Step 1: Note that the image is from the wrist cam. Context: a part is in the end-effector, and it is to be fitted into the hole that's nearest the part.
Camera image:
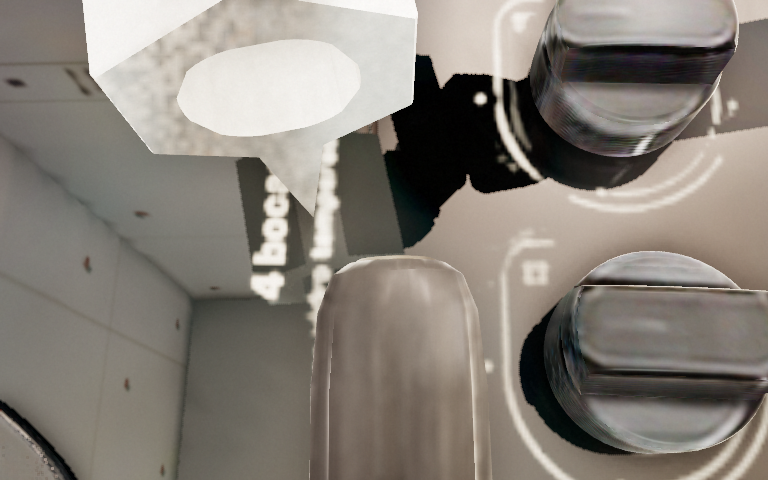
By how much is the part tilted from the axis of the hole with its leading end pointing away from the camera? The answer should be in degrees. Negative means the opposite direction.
-8
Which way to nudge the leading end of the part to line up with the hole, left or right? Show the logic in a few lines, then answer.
Leading end at [396, 260], hole at [271, 93]
Gap along the axis ≈ 29.4 mm
Pushed straight in, it lands at [359, 90]
Its miss has a component of 86.7 px right
Scale that way ≈ 6.24 px/mm
Offset = 86.7 / 6.24 = 13.9 mm
Final answer: left
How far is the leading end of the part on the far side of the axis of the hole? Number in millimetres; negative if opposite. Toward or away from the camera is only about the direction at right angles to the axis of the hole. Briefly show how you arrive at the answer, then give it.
Leading end at [396, 260], hole at [271, 93]
Gap along the axis ≈ 29.4 mm
Pushed straight in, it lands at [359, 90]
Its miss has a component of 13.9 px away from the camera
Scale that way ≈ 3.05 px/mm
Offset = 13.9 / 3.05 = 4.6 mm
Final answer: 4.6
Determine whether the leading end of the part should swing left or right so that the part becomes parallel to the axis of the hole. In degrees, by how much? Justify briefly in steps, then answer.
Leading end at [396, 260]
20 mm back along its center line: [398, 394]
If it were straight, that would be at [424, 391]
The difference has a component of 25.0 px left
At about 6.81 px/mm, that's 25.0 / 6.81 = 3.7 mm
Its tail end leans asin(3.7 / 20) = 11° that way, so its leading end points right
Final answer: left, 11°
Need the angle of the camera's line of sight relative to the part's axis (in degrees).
83°
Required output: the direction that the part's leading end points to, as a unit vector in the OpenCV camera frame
[-0.02, -0.99, 0.16]
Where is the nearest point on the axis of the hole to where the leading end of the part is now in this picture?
[303, 271]
